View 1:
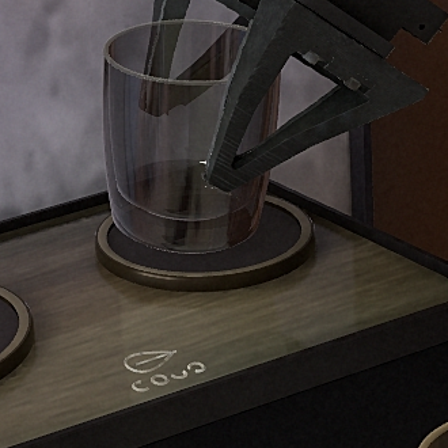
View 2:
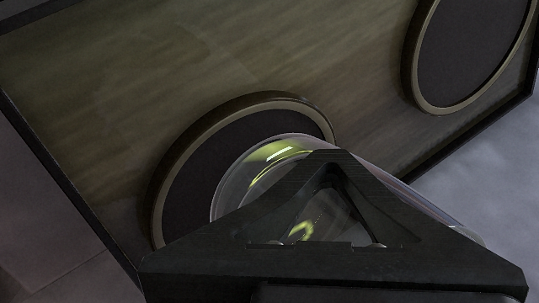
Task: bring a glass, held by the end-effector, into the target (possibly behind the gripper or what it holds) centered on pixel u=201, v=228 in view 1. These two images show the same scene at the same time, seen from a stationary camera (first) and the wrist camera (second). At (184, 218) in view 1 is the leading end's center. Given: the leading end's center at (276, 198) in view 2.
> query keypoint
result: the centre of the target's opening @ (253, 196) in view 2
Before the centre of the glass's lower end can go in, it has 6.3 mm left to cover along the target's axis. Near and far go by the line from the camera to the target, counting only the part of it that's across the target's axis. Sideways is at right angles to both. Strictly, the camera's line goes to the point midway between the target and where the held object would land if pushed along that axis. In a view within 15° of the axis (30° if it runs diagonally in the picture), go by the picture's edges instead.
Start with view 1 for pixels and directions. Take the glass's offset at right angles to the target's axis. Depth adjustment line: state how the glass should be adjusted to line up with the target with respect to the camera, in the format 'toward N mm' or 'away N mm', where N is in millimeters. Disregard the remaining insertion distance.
away 2.3 mm
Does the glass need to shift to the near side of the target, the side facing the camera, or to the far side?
far
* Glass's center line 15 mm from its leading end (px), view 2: (294, 217)
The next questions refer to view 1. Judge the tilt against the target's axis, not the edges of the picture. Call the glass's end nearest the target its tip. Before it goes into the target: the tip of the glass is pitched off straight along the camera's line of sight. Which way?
Away from the lens
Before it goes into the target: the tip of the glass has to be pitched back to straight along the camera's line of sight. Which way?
Toward the lens
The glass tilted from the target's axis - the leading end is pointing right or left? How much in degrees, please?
6° left
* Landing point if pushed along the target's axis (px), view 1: (185, 231)
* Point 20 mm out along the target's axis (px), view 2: (279, 225)
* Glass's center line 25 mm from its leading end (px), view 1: (186, 166)
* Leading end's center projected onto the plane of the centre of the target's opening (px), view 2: (268, 190)
